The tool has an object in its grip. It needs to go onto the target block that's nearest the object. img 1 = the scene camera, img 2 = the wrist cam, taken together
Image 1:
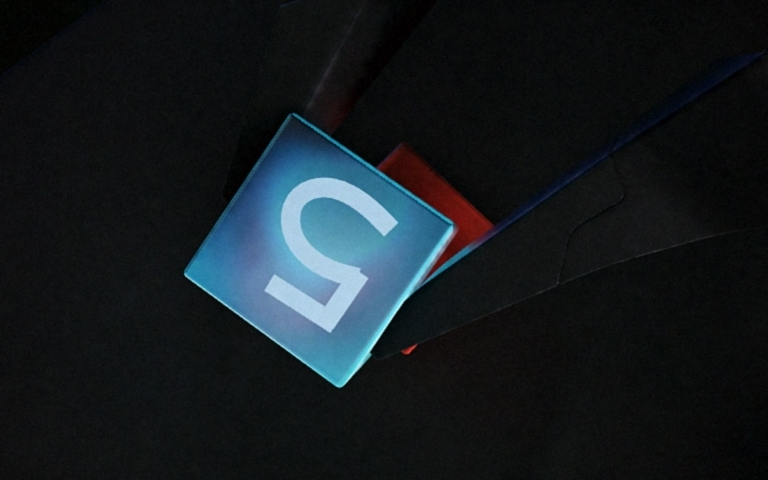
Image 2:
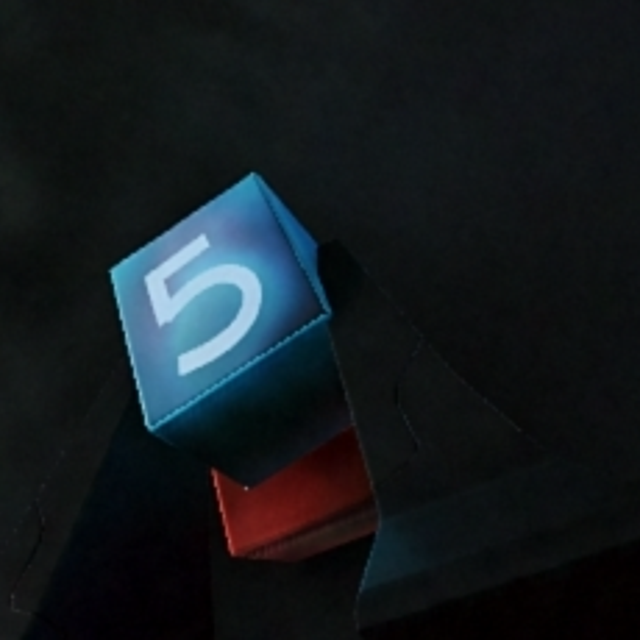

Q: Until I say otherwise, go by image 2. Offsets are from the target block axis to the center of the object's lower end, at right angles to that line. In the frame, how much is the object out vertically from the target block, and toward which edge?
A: 10.3 mm, toward the top edge
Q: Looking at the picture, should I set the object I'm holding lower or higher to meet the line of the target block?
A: lower
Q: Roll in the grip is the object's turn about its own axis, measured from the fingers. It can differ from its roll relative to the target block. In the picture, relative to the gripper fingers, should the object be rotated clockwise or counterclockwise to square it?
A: It should be rotated clockwise.
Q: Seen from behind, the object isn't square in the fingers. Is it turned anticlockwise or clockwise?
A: anticlockwise
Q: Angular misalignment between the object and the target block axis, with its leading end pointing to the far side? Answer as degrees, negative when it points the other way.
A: -9
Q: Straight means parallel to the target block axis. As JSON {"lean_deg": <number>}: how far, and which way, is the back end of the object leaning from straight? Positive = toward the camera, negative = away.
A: {"lean_deg": -9}
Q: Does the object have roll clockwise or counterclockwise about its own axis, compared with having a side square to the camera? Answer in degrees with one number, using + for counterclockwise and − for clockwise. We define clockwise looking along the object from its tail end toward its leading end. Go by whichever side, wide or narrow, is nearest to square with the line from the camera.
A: -22
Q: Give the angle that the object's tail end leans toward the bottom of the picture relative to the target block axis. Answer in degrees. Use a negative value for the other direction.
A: -5
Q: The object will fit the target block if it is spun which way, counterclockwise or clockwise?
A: clockwise
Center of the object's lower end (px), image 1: x=348, y=247
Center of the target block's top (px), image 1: x=404, y=245
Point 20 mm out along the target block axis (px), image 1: x=403, y=228
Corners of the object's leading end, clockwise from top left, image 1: x=329, y=135, x=461, y=227, x=368, y=359, x=240, y=266
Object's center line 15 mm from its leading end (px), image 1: x=333, y=248
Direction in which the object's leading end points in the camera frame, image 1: [0.12, 0.00, 0.99]
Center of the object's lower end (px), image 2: x=291, y=364
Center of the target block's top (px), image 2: x=283, y=431
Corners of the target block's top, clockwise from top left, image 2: x=190, y=379, x=331, y=316, x=396, y=494, x=229, y=559
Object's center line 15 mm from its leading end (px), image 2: x=251, y=328
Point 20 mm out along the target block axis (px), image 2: x=236, y=409
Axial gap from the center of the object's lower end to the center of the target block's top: 5.5 mm
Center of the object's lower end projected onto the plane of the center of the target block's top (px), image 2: x=302, y=371
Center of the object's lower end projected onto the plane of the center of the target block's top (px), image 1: x=350, y=251
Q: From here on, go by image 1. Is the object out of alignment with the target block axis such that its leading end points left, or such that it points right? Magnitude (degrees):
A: 5° right
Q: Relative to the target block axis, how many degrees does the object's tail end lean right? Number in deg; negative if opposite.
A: -5
